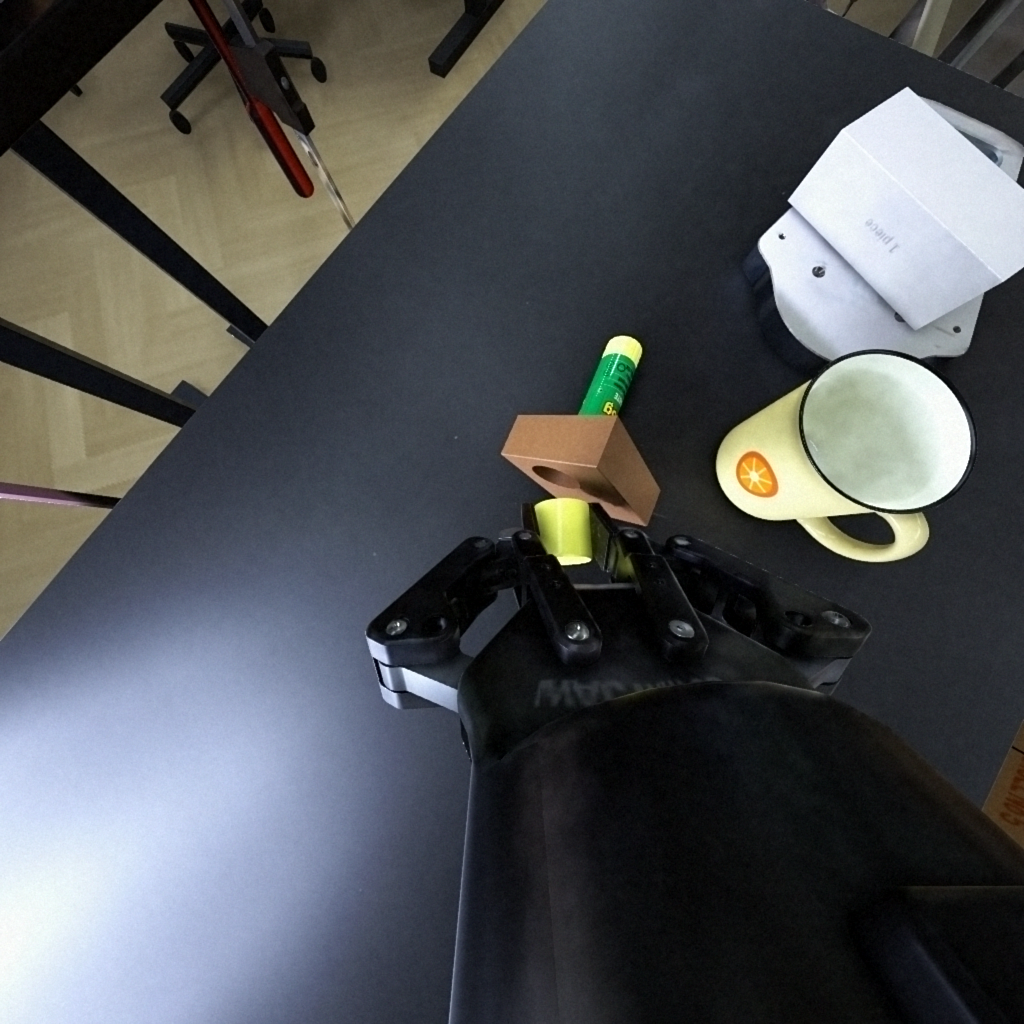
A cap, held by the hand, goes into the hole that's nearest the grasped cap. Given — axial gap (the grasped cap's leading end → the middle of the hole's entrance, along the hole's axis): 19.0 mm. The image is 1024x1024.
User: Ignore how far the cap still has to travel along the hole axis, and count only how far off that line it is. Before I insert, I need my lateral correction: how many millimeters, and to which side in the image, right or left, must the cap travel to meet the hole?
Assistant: 9.6 mm, left

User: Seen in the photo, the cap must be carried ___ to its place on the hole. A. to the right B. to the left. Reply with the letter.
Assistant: B

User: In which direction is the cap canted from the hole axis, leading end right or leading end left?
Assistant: Left

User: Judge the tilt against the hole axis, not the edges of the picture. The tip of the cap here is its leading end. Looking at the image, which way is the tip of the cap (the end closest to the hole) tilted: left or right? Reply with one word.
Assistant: left

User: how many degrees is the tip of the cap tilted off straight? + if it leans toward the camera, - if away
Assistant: -10.2°

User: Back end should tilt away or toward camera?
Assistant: away

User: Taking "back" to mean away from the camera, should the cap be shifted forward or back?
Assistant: back

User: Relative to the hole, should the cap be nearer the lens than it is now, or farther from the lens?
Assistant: Farther

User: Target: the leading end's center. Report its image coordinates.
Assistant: (560, 507)

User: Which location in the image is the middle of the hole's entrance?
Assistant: (555, 477)

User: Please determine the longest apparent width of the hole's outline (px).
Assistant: 51

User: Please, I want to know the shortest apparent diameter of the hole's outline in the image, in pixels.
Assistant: 14

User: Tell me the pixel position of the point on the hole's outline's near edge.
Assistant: (557, 470)

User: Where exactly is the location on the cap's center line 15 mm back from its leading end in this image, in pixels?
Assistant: (562, 533)

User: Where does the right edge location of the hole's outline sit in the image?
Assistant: (579, 487)

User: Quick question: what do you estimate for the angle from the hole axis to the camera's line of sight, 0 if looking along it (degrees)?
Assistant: 74.4

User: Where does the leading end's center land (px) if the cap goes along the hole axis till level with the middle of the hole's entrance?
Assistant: (573, 477)

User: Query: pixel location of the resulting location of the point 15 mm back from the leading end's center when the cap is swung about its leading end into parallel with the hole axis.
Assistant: (550, 532)
